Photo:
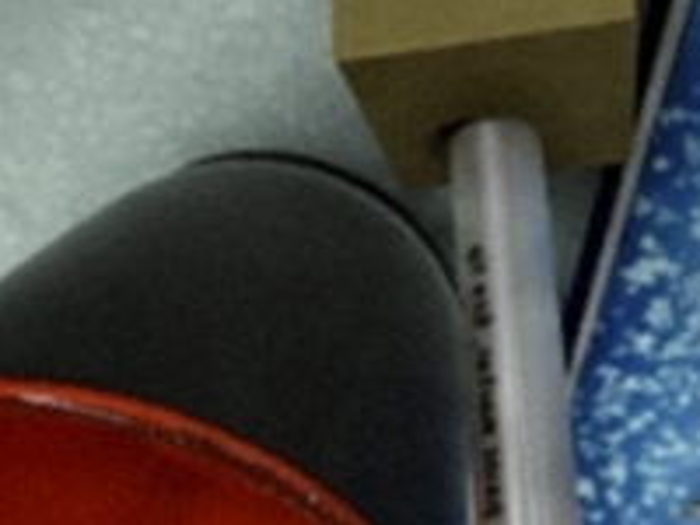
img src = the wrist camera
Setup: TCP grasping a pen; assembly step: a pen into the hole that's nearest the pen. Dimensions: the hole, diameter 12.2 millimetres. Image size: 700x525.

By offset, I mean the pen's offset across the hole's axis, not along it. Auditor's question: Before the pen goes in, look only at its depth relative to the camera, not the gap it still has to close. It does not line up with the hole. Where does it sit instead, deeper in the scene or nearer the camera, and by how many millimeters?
Nearer the camera, 5.5 mm
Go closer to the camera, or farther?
Farther.
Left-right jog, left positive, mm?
2.4 mm
